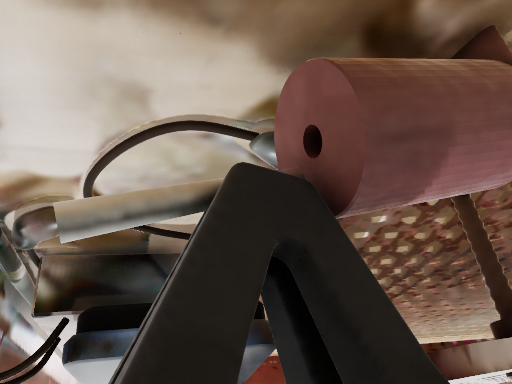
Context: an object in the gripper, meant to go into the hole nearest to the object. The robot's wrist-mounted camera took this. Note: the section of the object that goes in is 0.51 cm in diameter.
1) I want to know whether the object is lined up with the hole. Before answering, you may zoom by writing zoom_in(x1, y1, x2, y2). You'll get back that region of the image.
zoom_in(70, 70, 330, 330)
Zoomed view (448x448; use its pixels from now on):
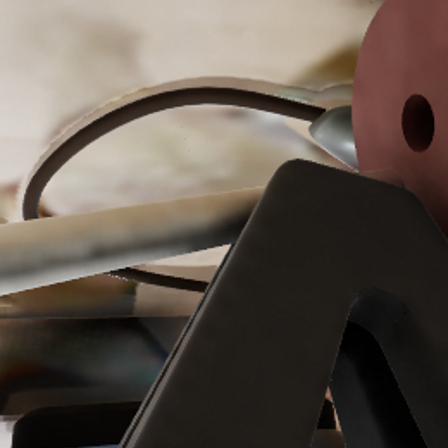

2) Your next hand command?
Tilt the object's back end 2.4 degrees toward the top of the picture, pivoting on its leading end. Move the object 6.2 mm toward the top of the picture and 2.5 mm to the near side. Then slide it straight in.

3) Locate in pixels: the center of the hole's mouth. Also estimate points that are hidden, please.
[417, 123]

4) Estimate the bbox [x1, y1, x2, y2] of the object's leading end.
[383, 167, 404, 207]

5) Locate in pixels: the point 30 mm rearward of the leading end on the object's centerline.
[99, 241]

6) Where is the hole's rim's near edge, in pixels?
[434, 120]

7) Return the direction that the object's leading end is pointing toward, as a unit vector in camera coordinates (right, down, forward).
[0.89, -0.17, 0.43]

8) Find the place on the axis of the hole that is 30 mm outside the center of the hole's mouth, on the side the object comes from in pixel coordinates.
[117, 150]

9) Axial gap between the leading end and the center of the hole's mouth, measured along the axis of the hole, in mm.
2.1 mm

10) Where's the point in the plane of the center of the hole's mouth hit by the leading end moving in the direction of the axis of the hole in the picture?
[410, 185]

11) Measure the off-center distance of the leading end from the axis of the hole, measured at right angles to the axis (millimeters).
6.7 mm
